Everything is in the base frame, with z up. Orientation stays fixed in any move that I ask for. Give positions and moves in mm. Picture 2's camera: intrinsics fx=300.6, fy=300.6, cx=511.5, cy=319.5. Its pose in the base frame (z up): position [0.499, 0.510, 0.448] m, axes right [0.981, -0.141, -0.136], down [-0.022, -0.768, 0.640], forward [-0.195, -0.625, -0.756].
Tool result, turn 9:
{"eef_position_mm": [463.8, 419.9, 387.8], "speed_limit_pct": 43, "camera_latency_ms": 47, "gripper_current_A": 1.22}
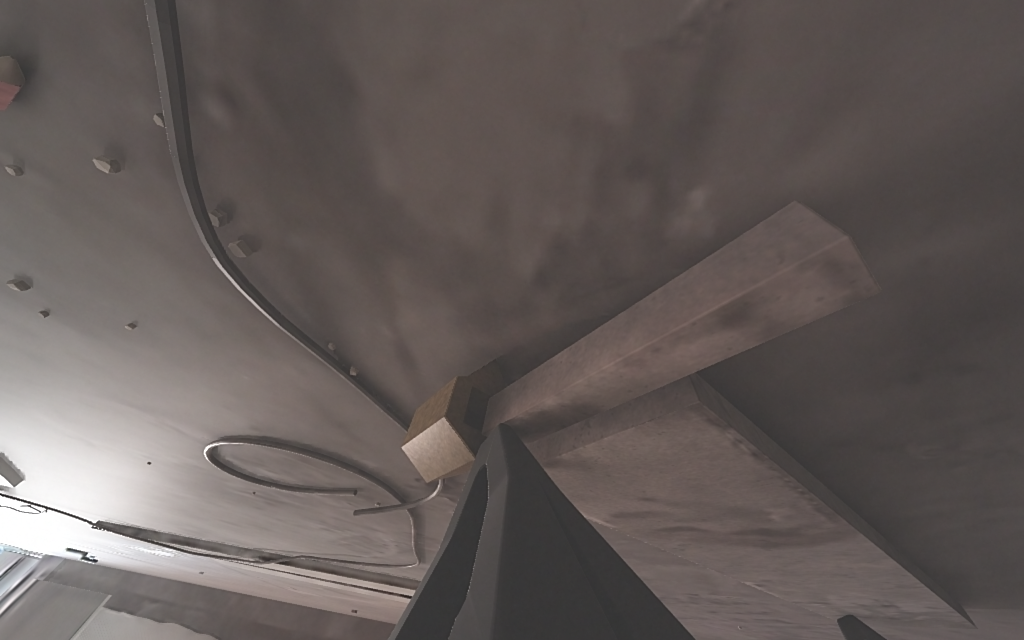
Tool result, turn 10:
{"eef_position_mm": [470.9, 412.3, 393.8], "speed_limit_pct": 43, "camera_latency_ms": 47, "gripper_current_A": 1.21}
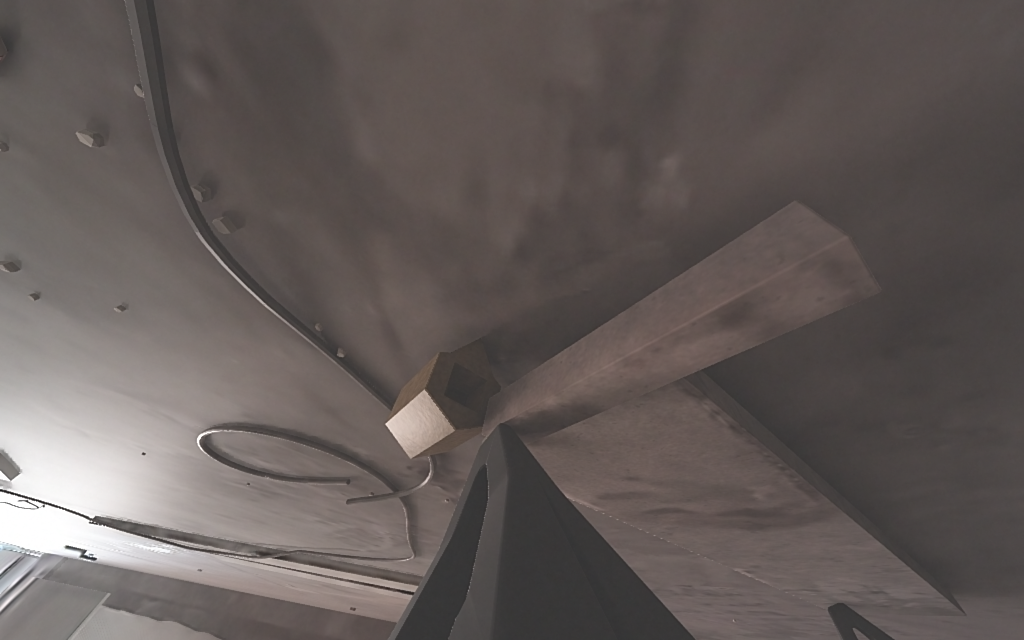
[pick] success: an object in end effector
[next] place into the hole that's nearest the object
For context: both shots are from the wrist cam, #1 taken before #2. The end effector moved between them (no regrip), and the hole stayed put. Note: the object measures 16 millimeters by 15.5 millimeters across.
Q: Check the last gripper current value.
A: 1.21 A
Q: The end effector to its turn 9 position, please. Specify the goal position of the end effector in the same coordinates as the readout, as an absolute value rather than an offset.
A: [463.8, 419.9, 387.8]
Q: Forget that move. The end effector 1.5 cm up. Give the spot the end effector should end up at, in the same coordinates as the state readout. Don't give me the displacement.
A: [470.9, 412.3, 408.8]
